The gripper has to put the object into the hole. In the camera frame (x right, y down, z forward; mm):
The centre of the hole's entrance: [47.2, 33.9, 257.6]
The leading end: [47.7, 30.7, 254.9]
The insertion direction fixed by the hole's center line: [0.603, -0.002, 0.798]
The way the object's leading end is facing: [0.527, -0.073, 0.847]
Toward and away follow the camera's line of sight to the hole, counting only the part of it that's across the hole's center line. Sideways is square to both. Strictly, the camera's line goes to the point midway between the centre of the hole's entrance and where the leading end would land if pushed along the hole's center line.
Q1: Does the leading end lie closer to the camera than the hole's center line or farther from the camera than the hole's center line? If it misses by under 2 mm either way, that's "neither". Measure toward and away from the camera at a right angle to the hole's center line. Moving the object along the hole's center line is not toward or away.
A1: Closer
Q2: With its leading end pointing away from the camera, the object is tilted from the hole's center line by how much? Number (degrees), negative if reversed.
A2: 4
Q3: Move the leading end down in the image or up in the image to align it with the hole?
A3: Down
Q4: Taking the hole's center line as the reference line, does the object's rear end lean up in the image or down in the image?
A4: Down
